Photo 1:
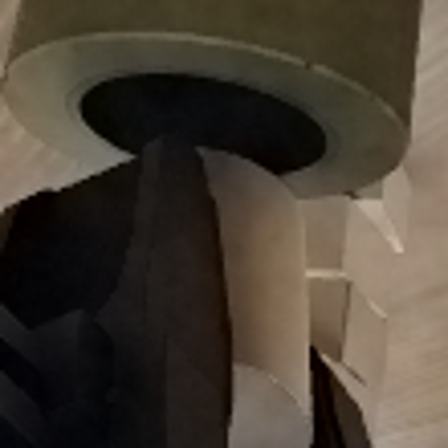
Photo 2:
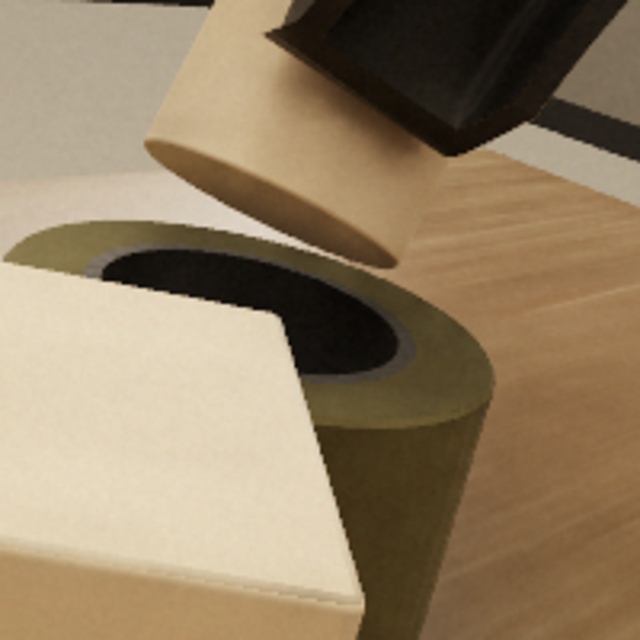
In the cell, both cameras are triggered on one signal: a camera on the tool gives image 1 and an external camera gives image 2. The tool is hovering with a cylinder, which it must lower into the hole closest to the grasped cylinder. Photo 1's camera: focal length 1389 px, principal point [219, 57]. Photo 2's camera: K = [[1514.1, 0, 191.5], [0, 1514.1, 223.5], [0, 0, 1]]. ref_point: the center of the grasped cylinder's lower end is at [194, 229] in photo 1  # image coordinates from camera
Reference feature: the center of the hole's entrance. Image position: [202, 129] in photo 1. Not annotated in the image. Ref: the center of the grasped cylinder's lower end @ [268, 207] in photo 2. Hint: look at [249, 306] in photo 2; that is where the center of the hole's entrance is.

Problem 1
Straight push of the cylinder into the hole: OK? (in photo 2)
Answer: Not yet. Swing the cylinder's rear end 12° to the left and 23° toward the viewer, pivoting on its leading end. Move the cylinder 4 mm away from the viewer. Then guide it straight in.
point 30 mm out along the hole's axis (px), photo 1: [165, 362]
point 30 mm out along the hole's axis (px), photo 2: [318, 26]
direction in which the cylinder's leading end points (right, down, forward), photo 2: [-0.44, 0.89, -0.10]
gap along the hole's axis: 12 mm
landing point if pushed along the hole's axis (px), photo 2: [241, 318]
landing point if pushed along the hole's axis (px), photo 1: [207, 141]

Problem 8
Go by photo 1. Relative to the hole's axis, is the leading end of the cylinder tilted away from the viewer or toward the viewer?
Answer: away
